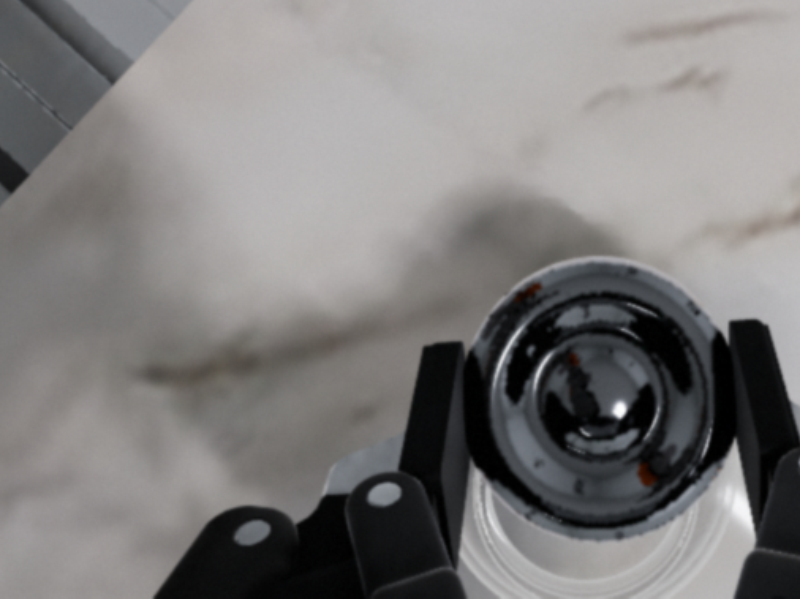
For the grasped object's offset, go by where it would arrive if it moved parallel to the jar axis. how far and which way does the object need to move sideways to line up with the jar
2.6 mm left
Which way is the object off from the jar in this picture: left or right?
right
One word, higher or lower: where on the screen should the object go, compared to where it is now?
lower
